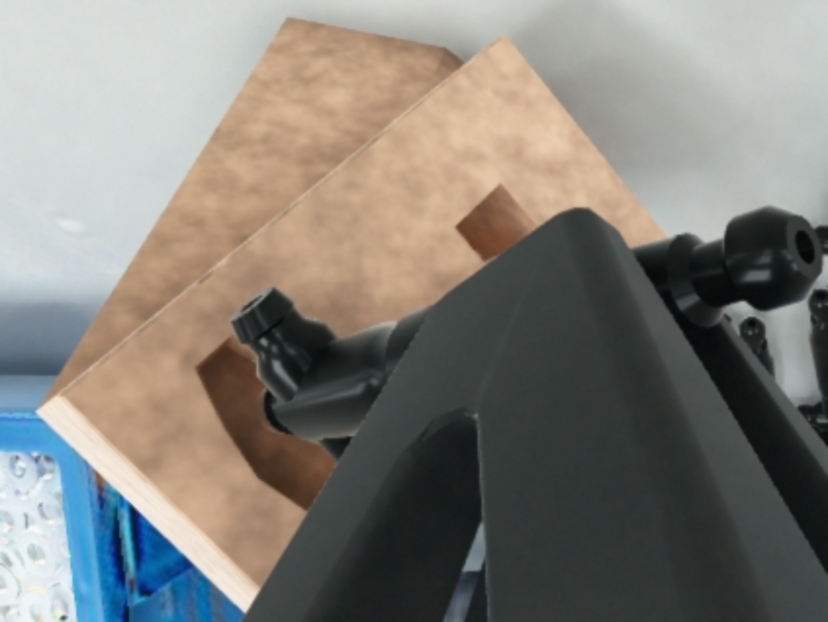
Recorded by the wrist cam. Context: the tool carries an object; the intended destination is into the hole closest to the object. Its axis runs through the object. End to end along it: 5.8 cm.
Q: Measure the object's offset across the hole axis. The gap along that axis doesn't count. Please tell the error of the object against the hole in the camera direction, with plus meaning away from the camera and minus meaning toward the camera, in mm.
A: -6 mm

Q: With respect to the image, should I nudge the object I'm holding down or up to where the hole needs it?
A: down

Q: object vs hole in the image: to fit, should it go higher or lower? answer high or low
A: low

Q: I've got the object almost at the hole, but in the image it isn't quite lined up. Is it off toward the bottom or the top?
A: top

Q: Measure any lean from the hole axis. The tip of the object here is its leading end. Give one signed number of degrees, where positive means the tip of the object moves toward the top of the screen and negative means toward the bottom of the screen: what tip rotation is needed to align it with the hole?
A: 4

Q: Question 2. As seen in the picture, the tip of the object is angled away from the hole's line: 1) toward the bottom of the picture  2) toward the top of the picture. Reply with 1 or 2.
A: 1

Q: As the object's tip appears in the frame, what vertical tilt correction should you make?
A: Tip tilted up

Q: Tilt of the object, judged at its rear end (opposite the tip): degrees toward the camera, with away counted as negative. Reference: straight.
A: -14°
